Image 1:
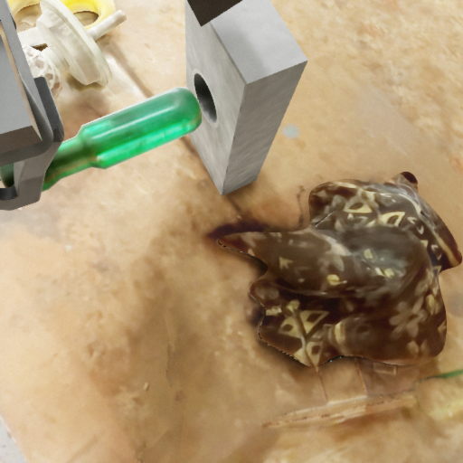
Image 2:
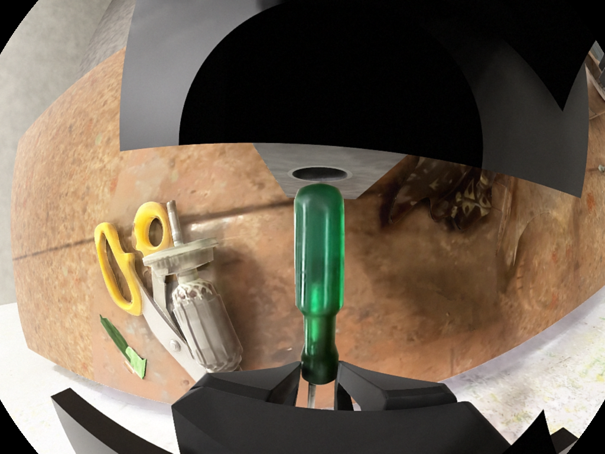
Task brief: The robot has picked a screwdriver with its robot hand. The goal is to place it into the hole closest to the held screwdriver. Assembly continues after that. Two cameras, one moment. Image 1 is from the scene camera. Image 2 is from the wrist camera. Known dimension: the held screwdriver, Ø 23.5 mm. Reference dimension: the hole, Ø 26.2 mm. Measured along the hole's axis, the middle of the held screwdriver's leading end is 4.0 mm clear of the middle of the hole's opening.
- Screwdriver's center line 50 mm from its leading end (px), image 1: (107, 141)
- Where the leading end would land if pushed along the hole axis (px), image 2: (318, 176)
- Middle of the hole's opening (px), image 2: (320, 174)
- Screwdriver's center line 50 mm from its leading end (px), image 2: (319, 289)
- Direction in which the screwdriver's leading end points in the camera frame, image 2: [0.00, -1.00, 0.06]
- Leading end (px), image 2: (318, 184)
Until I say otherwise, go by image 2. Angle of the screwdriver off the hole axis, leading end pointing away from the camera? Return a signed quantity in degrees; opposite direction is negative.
1
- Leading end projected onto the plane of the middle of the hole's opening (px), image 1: (204, 101)
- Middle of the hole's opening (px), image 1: (205, 99)
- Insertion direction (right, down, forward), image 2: [0.03, -1.00, 0.03]
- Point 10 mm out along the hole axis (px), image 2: (319, 195)
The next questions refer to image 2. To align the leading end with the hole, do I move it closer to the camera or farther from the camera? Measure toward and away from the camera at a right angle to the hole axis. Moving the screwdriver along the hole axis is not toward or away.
Closer
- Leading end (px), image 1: (197, 104)
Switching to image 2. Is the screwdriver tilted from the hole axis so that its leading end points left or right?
Left
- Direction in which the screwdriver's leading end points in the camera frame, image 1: [0.86, -0.44, 0.24]
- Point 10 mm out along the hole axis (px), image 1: (187, 106)
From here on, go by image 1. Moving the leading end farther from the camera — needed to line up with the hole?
No
